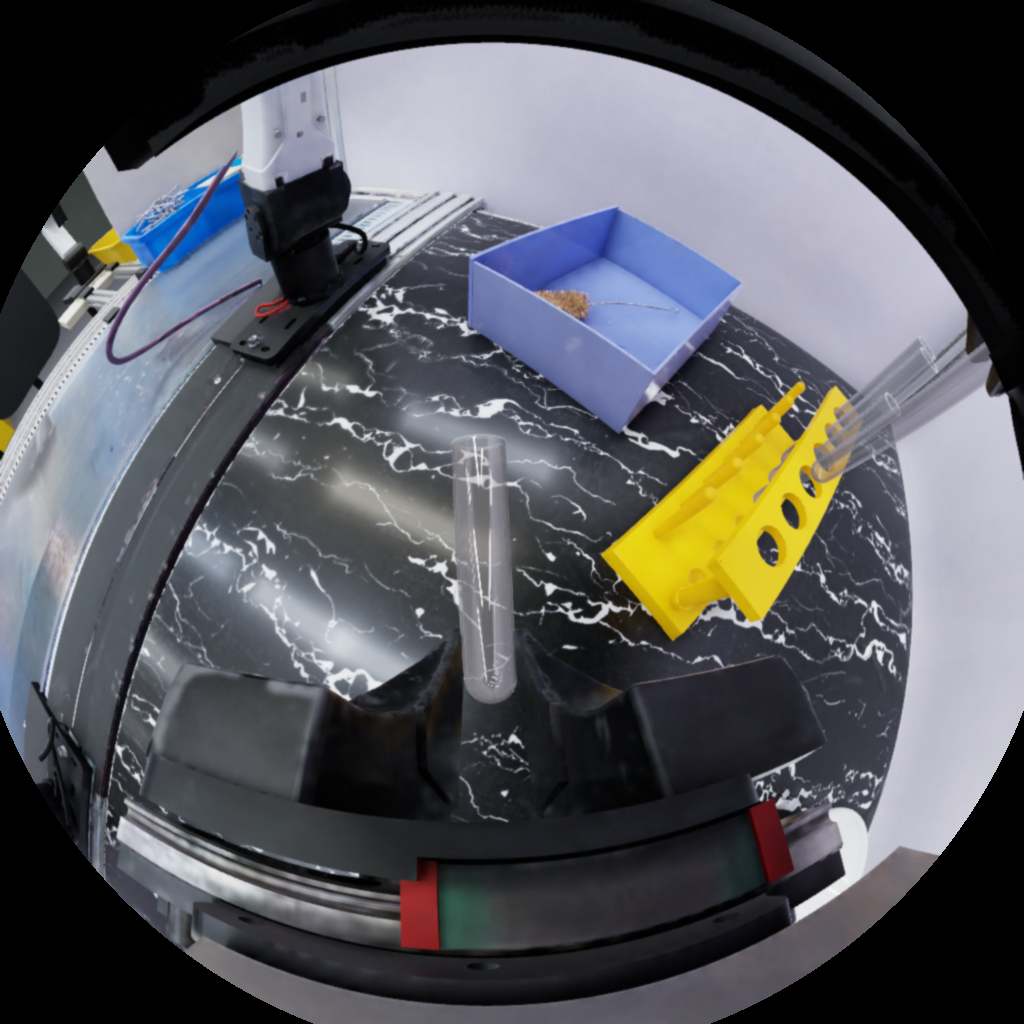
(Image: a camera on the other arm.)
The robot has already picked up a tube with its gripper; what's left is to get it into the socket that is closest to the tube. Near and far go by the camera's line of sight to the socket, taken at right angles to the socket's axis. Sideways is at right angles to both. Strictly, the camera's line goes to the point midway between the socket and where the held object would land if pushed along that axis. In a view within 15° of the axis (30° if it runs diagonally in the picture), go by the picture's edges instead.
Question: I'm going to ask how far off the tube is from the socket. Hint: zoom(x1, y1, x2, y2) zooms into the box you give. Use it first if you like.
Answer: zoom(770, 430, 870, 530)
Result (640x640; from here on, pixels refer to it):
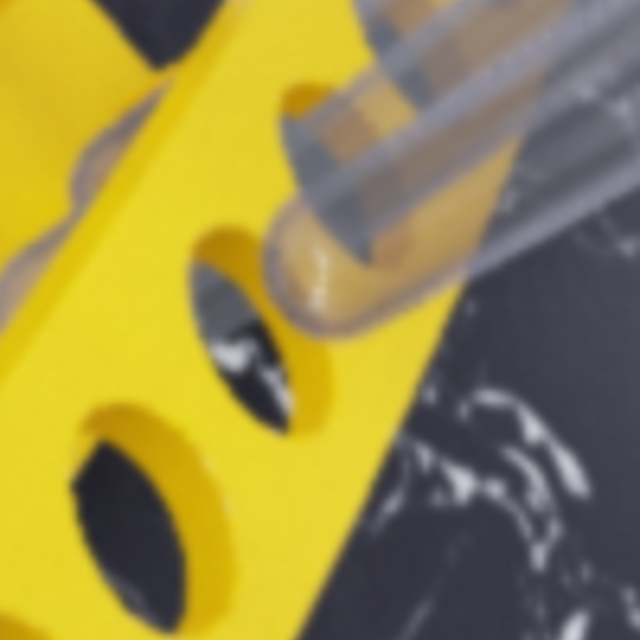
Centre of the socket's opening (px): (265,329)
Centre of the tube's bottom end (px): (278,293)
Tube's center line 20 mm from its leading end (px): (426,207)
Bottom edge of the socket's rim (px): (319,430)
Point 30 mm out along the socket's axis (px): (477,186)
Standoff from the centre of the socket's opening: 1.7 mm
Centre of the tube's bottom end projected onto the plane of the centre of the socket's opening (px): (267,300)
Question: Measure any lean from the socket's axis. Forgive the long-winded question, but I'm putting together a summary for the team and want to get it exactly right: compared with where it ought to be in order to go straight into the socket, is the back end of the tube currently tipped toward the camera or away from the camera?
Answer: Away
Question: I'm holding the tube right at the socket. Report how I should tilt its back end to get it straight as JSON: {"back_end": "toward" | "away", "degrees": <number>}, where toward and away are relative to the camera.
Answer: {"back_end": "toward", "degrees": 2.9}
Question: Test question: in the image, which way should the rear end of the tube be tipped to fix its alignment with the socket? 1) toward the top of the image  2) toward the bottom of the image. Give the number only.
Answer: 1
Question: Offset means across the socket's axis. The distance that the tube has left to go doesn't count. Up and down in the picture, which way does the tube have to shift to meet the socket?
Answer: Down
